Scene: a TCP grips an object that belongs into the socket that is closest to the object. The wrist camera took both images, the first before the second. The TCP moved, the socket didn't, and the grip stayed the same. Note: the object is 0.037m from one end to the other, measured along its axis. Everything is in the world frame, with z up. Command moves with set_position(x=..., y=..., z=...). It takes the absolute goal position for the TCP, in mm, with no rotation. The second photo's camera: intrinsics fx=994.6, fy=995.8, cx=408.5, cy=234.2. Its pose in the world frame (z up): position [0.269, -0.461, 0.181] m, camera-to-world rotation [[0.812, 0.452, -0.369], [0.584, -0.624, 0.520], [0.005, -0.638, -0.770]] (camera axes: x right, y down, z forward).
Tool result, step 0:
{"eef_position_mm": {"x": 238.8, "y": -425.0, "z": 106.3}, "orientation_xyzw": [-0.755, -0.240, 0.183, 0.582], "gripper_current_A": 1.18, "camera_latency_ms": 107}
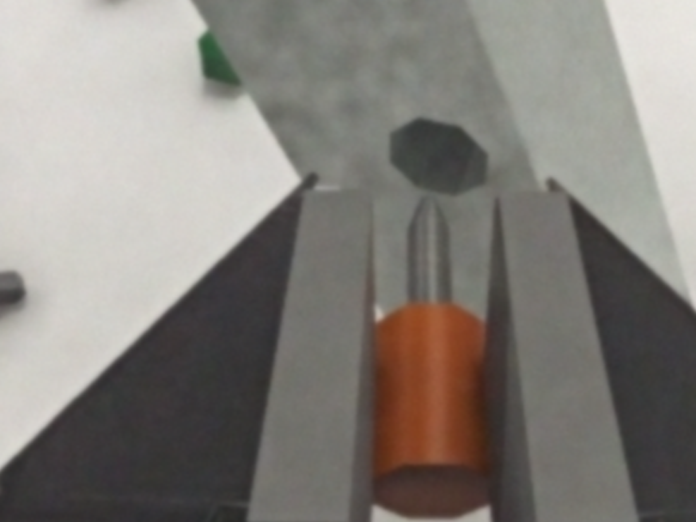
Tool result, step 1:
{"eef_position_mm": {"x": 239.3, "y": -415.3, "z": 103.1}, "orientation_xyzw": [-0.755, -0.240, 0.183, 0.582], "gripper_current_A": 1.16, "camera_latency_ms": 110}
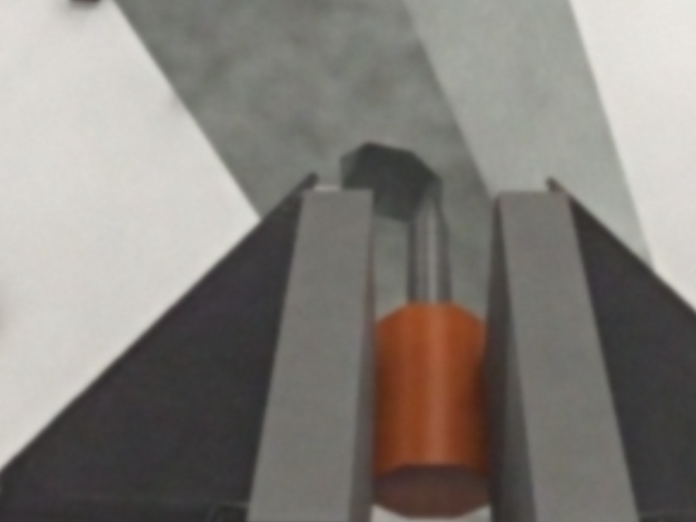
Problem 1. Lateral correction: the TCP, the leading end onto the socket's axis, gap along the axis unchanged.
set_position(x=233.7, y=-417.2, z=99.5)

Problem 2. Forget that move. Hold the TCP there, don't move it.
set_position(x=239.3, y=-415.3, z=103.1)

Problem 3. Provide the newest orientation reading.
[-0.755, -0.240, 0.183, 0.582]

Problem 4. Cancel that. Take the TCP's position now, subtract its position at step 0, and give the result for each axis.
{"x": 0.5, "y": 9.7, "z": -3.2}

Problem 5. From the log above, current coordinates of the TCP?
{"x": 239.3, "y": -415.3, "z": 103.1}
